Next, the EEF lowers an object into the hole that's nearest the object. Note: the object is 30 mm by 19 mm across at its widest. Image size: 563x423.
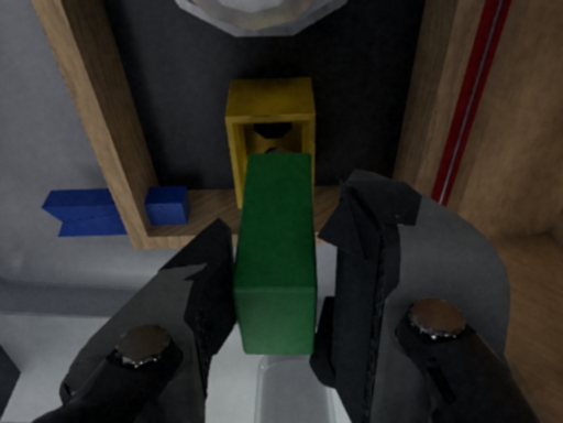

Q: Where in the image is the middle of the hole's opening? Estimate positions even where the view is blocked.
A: [273, 166]
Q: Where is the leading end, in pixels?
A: [281, 173]
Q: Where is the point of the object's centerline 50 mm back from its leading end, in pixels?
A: [277, 302]
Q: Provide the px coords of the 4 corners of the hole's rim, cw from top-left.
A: [233, 123], [307, 121], [306, 202], [244, 204]
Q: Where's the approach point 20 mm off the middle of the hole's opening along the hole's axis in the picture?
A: [272, 208]
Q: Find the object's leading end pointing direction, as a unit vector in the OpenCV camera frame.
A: [0.02, -0.70, 0.71]
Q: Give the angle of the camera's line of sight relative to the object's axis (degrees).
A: 39 degrees
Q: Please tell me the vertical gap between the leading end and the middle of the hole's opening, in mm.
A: 0.9 mm
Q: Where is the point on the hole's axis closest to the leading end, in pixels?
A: [273, 167]
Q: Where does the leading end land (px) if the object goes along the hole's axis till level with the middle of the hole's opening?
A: [281, 171]
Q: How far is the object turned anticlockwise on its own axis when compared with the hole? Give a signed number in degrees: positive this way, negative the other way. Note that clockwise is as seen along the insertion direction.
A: 0
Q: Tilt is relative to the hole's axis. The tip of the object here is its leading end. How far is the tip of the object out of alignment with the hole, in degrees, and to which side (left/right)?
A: 2 degrees, right
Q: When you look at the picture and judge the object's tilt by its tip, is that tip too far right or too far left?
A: The tip is too far right.
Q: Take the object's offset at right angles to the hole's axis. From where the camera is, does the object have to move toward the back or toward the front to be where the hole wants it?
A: front
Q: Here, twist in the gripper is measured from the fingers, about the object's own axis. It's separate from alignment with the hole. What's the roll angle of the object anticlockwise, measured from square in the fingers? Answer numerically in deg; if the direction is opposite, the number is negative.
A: 0
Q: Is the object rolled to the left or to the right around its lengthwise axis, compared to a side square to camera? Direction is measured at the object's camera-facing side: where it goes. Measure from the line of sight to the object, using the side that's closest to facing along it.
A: Left
